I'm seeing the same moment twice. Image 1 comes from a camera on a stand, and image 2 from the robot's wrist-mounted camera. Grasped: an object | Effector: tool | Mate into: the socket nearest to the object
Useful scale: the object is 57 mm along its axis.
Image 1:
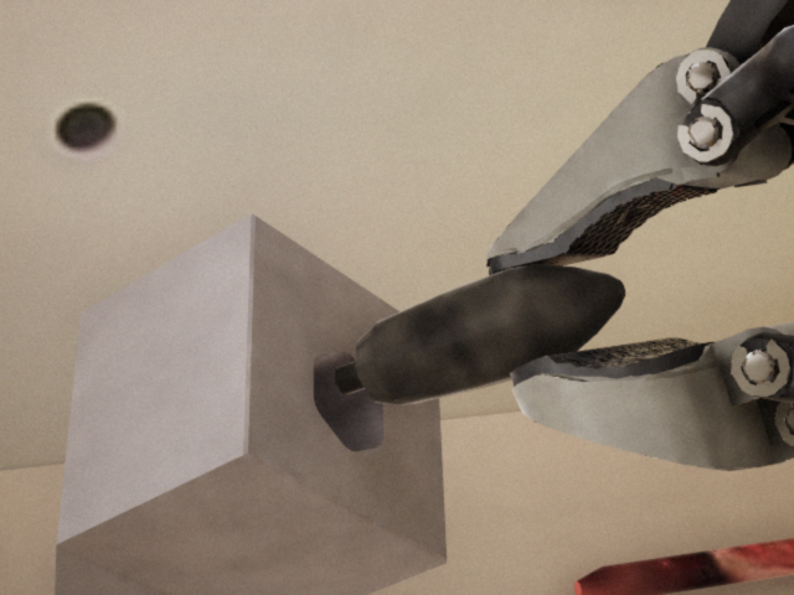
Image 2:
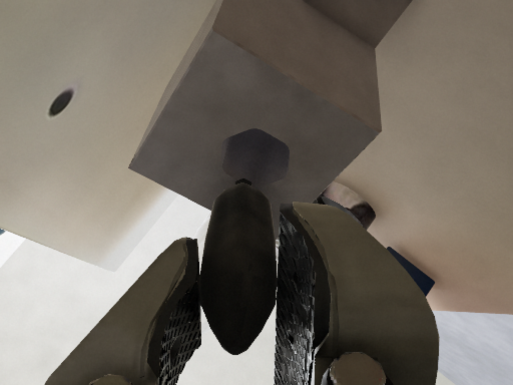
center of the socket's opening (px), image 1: (349, 400)
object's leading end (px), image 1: (343, 380)
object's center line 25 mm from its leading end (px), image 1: (458, 342)
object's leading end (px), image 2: (243, 186)
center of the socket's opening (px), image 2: (255, 159)
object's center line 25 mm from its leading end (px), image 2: (240, 245)
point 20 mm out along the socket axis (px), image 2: (245, 205)
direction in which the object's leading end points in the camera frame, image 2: [0.01, -0.61, 0.79]
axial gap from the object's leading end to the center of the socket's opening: 4.8 mm
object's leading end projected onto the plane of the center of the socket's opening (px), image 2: (245, 175)
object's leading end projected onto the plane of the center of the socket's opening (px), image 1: (323, 390)

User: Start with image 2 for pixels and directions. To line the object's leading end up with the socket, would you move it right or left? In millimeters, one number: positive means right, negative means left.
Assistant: 1.7

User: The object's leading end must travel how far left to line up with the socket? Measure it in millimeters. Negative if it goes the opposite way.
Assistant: -1.7

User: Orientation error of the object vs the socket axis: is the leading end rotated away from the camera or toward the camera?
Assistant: away

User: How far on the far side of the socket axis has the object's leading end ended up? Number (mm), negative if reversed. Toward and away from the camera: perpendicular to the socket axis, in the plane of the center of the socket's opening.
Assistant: 6.9

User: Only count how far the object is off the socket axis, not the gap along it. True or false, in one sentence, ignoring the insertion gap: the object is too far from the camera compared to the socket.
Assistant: True, it is too far from the camera.

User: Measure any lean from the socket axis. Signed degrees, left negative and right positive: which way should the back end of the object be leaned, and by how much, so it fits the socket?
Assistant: -6°

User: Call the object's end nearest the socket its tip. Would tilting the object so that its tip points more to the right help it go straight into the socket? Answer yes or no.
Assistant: yes

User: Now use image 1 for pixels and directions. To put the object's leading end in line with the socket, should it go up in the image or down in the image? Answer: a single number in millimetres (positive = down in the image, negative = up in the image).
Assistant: 3.8
